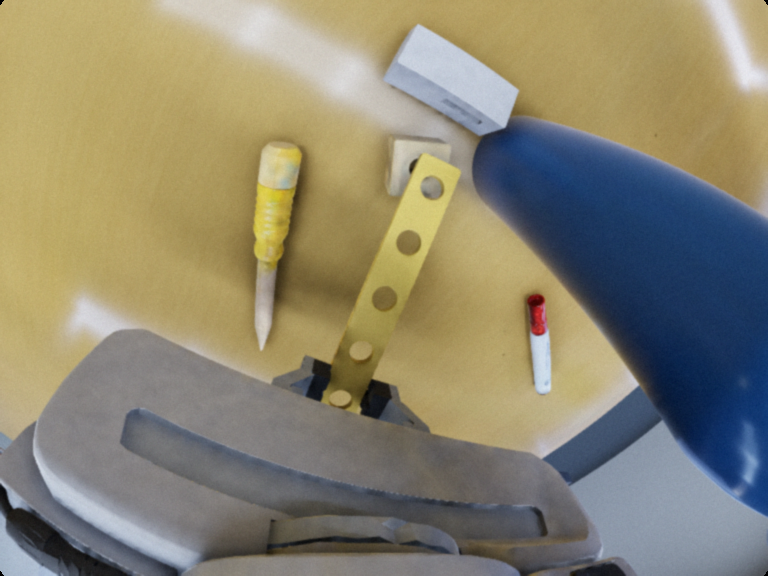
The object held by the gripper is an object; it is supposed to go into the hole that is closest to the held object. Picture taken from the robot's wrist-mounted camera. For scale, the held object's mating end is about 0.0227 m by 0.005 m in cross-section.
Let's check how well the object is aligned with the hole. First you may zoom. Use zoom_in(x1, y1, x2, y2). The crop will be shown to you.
zoom_in(310, 40, 600, 330)
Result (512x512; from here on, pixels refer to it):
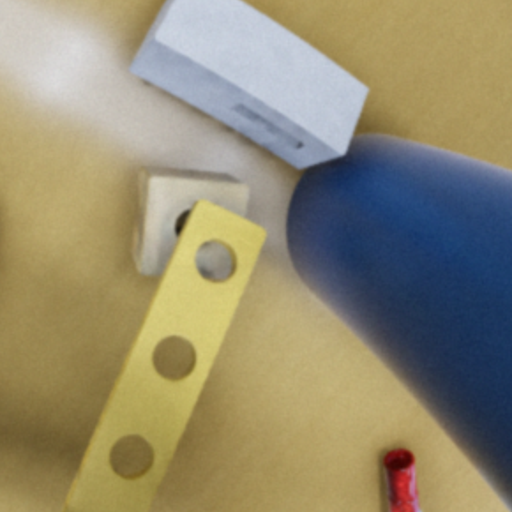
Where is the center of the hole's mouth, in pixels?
(268, 126)
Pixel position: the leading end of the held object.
(233, 214)
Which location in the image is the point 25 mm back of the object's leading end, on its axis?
(199, 290)
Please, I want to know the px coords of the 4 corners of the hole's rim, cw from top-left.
(230, 108), (239, 102), (306, 145), (295, 149)
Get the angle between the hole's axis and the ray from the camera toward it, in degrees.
62
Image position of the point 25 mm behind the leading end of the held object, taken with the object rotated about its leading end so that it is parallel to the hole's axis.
(200, 290)
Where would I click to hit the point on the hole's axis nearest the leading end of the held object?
(234, 207)
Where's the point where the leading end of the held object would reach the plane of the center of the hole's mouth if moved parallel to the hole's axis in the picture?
(266, 135)
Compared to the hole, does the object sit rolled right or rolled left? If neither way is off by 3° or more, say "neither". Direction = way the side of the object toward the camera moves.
Left
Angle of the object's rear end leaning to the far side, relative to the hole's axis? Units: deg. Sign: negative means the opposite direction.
-1
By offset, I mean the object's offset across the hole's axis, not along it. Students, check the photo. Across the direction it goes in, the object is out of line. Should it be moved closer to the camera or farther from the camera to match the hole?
Closer
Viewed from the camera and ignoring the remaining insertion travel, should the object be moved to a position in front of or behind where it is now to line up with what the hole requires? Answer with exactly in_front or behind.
in_front
